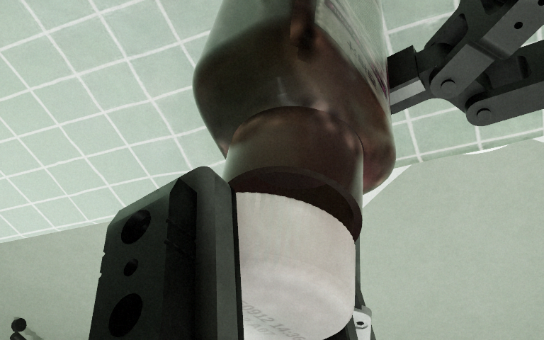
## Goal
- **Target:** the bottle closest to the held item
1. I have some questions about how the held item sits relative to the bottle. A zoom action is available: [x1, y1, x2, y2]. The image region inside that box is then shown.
[80, 0, 410, 330]
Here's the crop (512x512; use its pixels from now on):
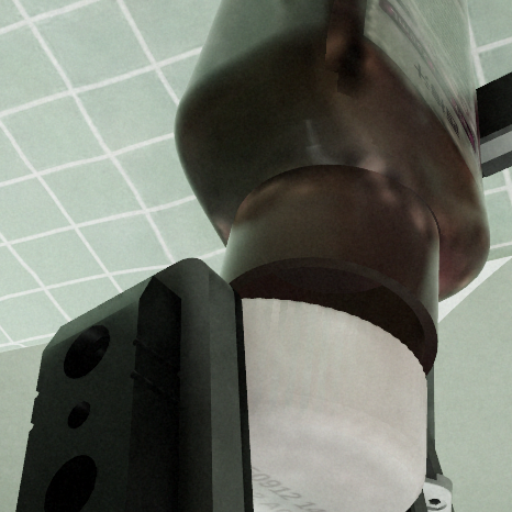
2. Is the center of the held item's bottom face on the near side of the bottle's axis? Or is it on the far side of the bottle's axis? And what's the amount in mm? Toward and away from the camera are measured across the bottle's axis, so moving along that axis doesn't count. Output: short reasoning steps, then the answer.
Leading end at [279, 380], bottle at [320, 343]
Gap along the axis ≈ 7.5 mm
Pushed straight on, it lands at [286, 341]
Its miss has a component of 2.8 px to the far side
Scale that way ≈ 4.42 px/mm
Offset = 2.8 / 4.42 = 0.6 mm
Answer: far side, 0.6 mm
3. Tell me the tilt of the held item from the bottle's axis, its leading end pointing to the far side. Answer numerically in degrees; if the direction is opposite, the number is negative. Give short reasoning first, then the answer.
Leading end at [279, 380]
10 mm back along its center line: [272, 445]
If it were straight, that would be at [270, 438]
The difference has a component of 6.9 px to the far side
At about 4.24 px/mm, that's 6.9 / 4.24 = 1.6 mm
Its rear end leans asin(1.6 / 10) = 9° that way, so its leading end points to the near side
Answer: -9
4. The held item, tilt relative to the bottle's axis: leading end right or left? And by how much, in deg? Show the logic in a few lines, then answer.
Leading end at [279, 380]
10 mm back along its center line: [272, 445]
If it were straight, that would be at [270, 438]
The difference has a component of 2.8 px right
At about 7.42 px/mm, that's 2.8 / 7.42 = 0.4 mm
Its rear end leans asin(0.4 / 10) = 2° that way, so its leading end points left
Answer: left, 2°
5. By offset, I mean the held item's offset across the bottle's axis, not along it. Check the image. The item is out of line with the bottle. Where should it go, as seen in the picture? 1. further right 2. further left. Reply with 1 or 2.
1
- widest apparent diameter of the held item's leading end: 294 px
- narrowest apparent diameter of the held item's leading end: 144 px
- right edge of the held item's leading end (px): [424, 396]
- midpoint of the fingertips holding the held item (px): [262, 417]
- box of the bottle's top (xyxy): [207, 258, 435, 412]
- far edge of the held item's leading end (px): [272, 441]
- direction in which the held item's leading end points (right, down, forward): [0.09, -0.79, 0.60]
